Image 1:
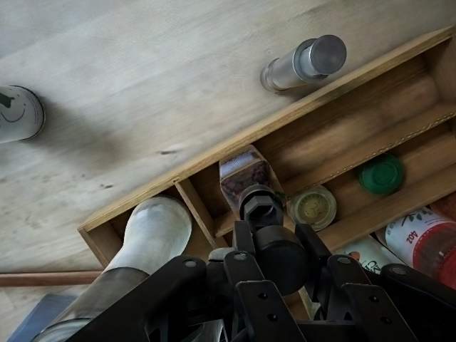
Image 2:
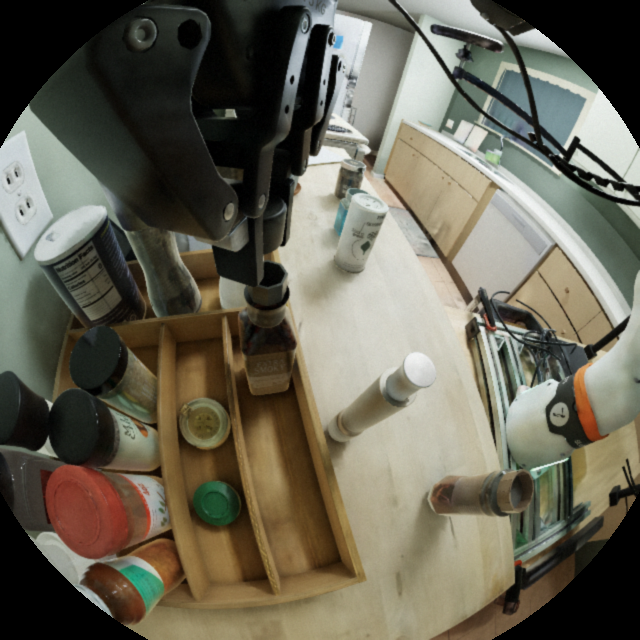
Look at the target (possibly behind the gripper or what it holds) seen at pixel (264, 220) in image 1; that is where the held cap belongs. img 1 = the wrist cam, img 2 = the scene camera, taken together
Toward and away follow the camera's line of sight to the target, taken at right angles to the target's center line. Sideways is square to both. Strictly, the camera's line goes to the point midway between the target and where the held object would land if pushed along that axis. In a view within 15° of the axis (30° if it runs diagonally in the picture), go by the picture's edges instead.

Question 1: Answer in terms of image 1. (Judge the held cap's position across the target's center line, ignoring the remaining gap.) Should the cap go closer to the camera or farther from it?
Closer
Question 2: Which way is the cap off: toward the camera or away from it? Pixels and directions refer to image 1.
Away from the camera, 7 mm.
